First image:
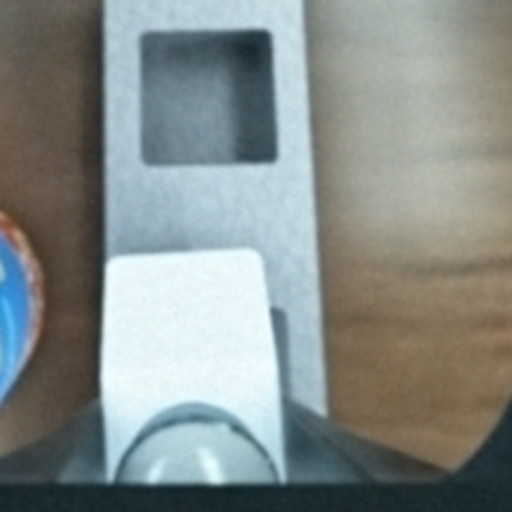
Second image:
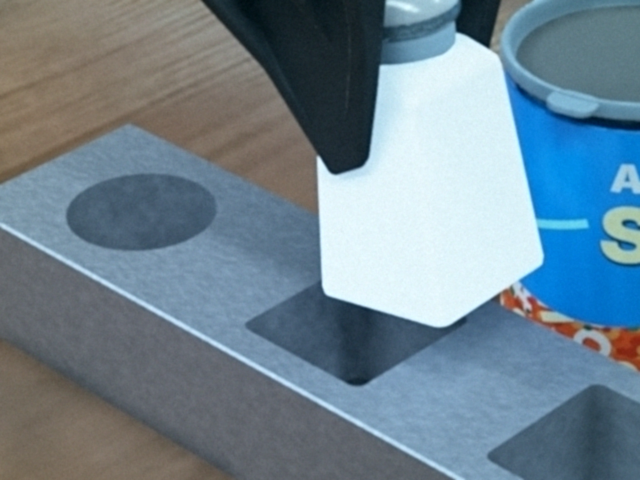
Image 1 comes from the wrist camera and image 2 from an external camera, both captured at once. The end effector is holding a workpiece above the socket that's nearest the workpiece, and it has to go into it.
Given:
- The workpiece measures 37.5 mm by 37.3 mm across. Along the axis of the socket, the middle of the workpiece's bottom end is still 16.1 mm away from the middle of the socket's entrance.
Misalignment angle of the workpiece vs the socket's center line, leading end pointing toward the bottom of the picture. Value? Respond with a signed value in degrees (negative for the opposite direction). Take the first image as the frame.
-9
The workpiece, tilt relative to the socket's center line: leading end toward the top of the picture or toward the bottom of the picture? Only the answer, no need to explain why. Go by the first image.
up
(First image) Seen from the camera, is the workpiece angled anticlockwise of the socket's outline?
Yes
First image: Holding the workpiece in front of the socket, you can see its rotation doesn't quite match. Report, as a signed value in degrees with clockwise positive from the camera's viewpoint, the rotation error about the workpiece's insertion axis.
-3 degrees
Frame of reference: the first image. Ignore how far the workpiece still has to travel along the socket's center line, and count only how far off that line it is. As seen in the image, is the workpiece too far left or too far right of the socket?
Too far left
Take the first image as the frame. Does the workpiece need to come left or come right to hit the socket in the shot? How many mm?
Right, 7.8 mm
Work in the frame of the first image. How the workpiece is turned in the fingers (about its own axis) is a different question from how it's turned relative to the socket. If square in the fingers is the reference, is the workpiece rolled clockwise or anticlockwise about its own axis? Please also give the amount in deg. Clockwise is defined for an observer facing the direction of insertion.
anticlockwise, 3°
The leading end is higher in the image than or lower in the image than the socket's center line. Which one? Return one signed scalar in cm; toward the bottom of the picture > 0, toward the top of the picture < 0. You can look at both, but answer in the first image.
-1.80
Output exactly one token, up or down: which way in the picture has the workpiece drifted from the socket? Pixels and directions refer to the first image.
up
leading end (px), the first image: (188, 328)
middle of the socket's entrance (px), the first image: (217, 385)
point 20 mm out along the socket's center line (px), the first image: (221, 413)
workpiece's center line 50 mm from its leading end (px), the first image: (194, 445)
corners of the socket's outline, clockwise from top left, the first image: (142, 308), (287, 307), (295, 466), (144, 467)
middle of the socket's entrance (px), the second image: (355, 322)
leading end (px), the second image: (434, 280)
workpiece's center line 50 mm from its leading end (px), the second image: (407, 78)
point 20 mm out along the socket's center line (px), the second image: (354, 250)
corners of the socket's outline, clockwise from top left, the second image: (239, 325), (354, 260), (472, 319), (357, 389)
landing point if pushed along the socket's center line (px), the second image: (434, 338)
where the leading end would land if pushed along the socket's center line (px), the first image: (186, 312)
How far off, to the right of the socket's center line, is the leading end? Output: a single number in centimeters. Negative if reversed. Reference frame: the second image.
1.83
